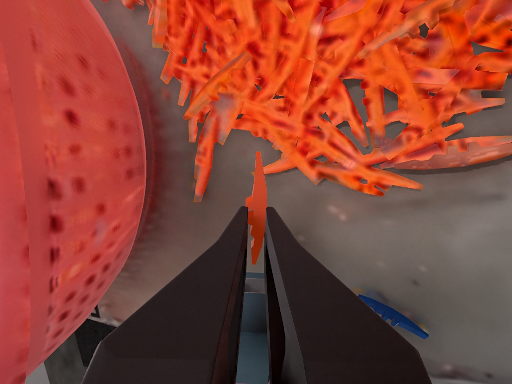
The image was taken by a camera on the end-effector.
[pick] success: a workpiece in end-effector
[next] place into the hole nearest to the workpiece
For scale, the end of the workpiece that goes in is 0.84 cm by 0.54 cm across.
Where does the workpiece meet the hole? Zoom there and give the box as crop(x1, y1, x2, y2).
crop(170, 200, 300, 330)
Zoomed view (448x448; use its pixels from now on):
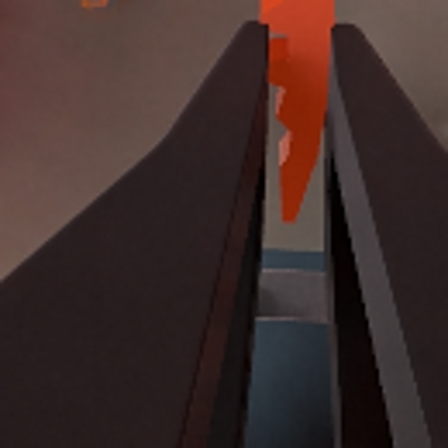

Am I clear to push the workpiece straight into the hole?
No. Swing the workpiece's back end 9° towards the camera, pivoting on its leading end. Shift the workpiece 2.0 mm away from the camera. Then push it straight in.

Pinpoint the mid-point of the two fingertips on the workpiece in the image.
(298, 61)

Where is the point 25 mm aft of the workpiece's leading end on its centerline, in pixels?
(300, 32)

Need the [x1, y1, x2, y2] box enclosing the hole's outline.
[244, 269, 325, 320]

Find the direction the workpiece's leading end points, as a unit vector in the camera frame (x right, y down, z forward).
[-0.06, 0.91, 0.40]

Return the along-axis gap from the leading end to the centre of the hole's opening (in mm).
18.6 mm

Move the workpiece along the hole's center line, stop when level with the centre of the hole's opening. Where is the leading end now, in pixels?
(283, 306)
